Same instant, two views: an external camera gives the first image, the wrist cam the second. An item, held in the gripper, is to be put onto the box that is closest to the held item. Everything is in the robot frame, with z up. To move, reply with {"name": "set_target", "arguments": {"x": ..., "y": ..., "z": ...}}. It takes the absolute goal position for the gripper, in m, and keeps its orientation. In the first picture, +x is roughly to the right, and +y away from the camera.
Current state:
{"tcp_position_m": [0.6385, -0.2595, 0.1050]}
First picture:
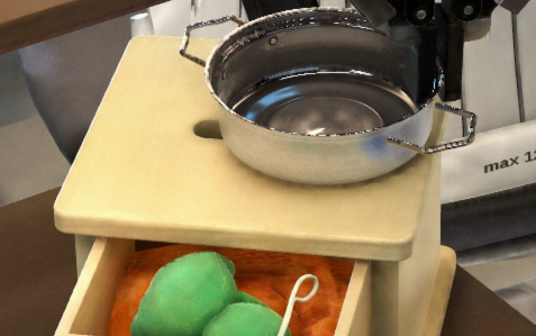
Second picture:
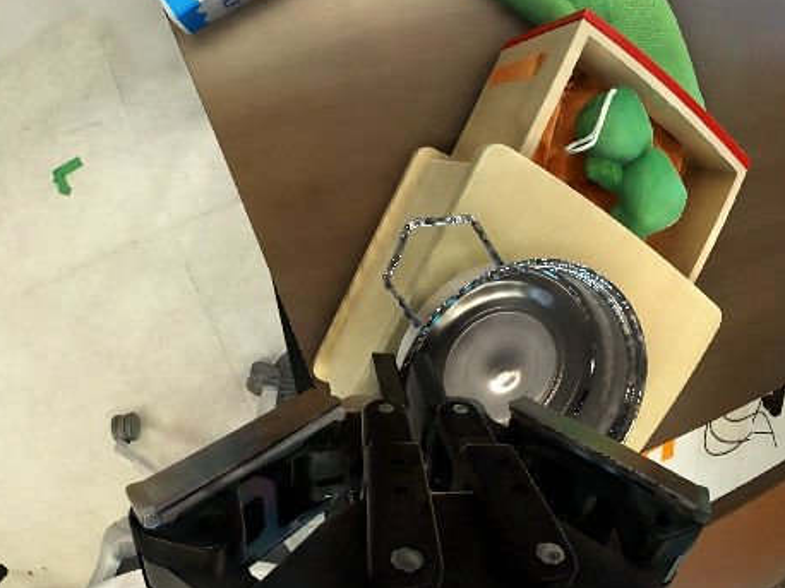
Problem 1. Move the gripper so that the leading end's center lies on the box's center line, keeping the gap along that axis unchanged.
{"name": "set_target", "arguments": {"x": 0.6119, "y": -0.2546, "z": 0.1050}}
